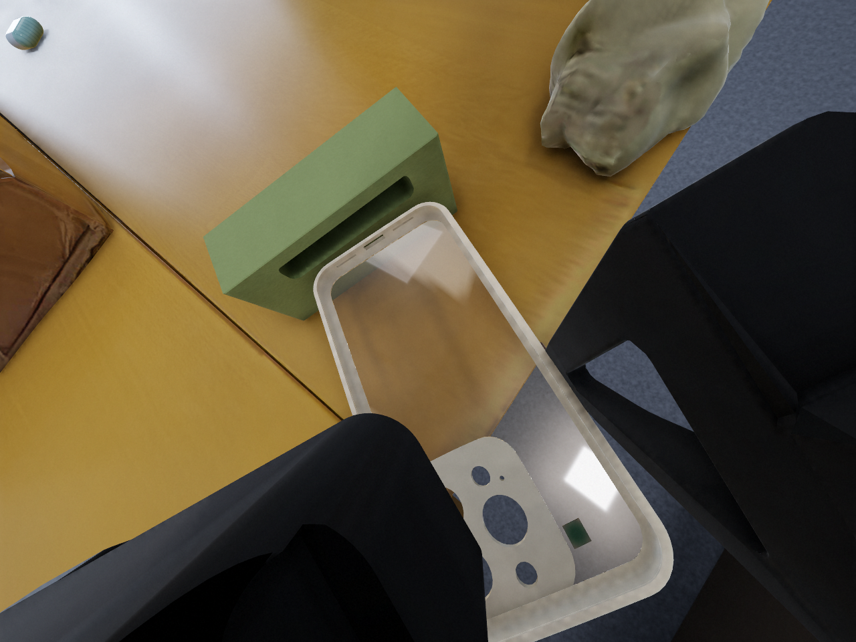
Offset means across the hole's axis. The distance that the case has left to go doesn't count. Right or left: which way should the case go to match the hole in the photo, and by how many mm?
Left, 8.4 mm

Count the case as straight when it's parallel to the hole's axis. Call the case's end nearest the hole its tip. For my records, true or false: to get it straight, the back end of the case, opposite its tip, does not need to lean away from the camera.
False

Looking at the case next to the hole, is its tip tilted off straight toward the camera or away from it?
Its tip is tilted off away from the camera.

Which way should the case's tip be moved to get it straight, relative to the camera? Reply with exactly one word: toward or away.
toward

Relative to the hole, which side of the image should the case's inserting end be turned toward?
Left
